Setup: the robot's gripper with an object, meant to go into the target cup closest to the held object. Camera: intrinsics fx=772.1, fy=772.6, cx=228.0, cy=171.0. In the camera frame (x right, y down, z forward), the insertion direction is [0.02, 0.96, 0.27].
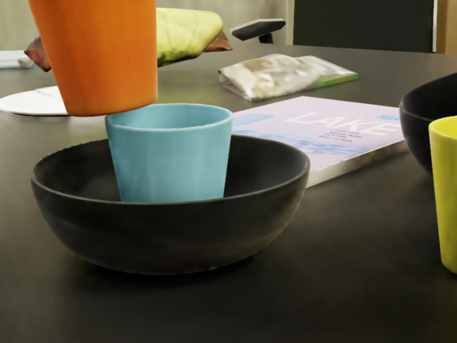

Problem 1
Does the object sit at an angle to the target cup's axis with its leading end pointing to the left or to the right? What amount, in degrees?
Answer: 7° right
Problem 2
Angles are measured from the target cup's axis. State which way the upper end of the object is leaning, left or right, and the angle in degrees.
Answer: Left, 7 degrees
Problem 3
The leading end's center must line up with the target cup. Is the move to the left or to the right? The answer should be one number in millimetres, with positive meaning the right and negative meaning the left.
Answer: +33.5
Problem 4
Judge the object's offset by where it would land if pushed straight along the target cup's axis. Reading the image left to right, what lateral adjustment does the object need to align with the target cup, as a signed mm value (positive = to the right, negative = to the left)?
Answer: +33.5 mm
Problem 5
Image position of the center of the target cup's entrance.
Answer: x=169, y=115
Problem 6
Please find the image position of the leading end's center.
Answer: x=113, y=107
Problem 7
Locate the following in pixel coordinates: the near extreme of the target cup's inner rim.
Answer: x=172, y=128
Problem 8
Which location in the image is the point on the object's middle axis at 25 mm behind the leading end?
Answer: x=105, y=65
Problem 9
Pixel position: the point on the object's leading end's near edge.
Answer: x=111, y=115
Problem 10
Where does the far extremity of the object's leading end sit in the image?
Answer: x=114, y=99
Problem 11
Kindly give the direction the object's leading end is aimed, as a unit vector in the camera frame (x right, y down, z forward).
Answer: [0.14, 0.96, 0.26]
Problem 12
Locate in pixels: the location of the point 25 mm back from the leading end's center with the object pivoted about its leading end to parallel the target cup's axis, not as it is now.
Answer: x=110, y=65
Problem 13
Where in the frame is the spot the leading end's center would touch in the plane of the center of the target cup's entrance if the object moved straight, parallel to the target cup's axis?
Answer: x=113, y=116
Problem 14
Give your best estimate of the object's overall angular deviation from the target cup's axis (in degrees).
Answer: 7
